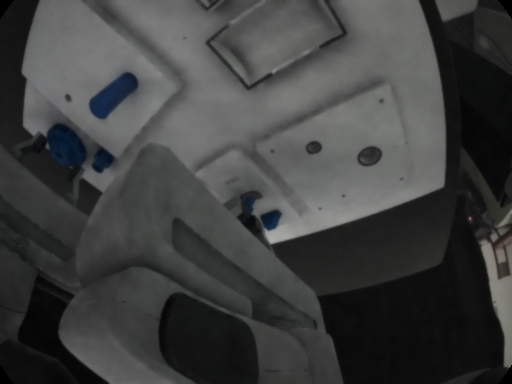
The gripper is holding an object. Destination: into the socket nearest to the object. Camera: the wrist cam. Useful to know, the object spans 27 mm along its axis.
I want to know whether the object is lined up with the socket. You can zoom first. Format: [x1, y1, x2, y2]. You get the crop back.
[190, 160, 290, 260]
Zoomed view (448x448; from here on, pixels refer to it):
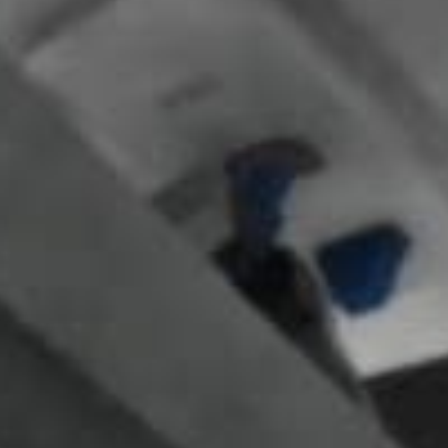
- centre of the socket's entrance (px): (271, 165)
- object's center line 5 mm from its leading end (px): (251, 197)
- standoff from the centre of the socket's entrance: 2.6 mm
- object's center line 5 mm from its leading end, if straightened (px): (257, 198)
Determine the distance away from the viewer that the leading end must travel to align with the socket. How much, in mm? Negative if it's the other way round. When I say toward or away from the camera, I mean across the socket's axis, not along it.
-2.5
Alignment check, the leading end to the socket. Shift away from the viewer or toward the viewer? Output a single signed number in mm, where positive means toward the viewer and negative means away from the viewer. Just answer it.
+2.5
